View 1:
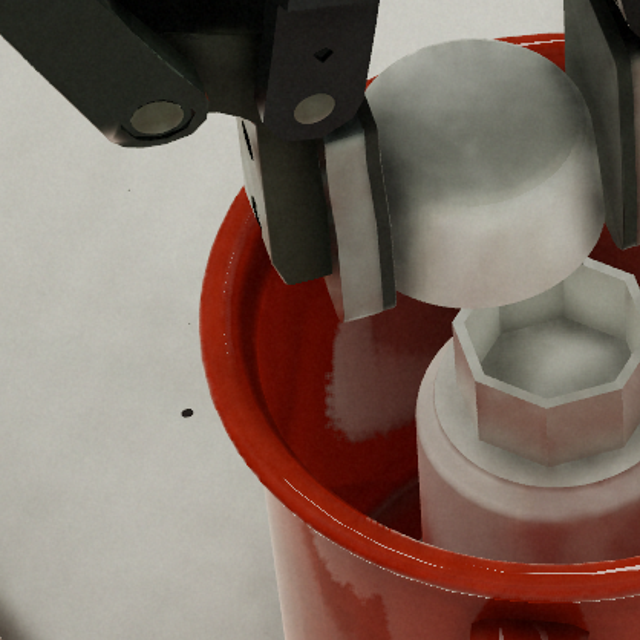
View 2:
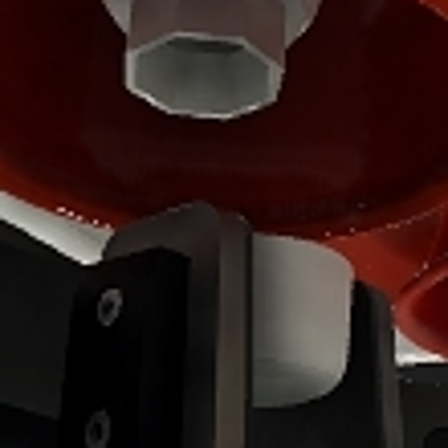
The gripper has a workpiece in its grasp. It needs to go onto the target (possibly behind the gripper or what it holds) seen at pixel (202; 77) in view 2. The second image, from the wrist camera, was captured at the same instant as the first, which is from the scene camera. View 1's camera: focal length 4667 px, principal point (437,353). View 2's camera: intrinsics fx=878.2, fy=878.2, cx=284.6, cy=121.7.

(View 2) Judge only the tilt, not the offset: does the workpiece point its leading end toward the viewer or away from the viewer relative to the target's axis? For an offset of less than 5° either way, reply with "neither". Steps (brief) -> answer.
Leading end at (245,273)
10 mm back along its center line: (243,340)
If it were straight, that would be at (242,340)
The difference has a component of 0.1 px away from the viewer
At about 1.93 px/mm, that's 0.1 / 1.93 = 0.1 mm
Its back end leans asin(0.1 / 10) = 1° that way, so its leading end points toward the viewer
So: neither
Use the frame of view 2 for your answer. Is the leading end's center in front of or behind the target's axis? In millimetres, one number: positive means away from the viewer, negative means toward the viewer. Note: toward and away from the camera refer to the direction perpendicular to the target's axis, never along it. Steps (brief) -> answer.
View 2: leading end at (245,273), target at (202,77)
View 1: leading end at (475,206), target at (557,327)
Let g be the gap along the axis, d the offset away from view 2's camera, and s the offset to the right in view 2
s ≈ 8.4 mm
In view 2 it looks 28.6 mm out along the axis: 0.85 g + 0.53 d - 0.02 s = 28.6
In view 1 it looks -9.3 mm across the axis (right is positive): -0.9 d - 0.43 s = -9.3
Solving: g = 29.9 mm, d = 6.3 mm
So: 6.3
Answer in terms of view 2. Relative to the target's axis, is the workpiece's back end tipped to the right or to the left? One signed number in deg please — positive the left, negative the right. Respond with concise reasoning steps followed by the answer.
Leading end at (245,273)
10 mm back along its center line: (243,340)
If it were straight, that would be at (242,340)
The difference has a component of 1.3 px to the right
At about 6.96 px/mm, that's 1.3 / 6.96 = 0.2 mm
Its back end leans asin(0.2 / 10) = 1° that way, so its leading end points to the left
So: -1
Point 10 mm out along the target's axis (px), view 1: (555,277)
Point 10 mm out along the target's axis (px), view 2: (198,132)
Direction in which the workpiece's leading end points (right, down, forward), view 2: [0.00, -0.87, 0.49]
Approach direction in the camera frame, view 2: [0.02, -0.87, 0.49]
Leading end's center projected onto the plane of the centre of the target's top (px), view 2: (253,101)
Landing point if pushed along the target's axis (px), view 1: (485,359)
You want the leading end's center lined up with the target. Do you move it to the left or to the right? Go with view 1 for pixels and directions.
Right
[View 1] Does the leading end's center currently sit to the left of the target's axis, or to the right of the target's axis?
Left
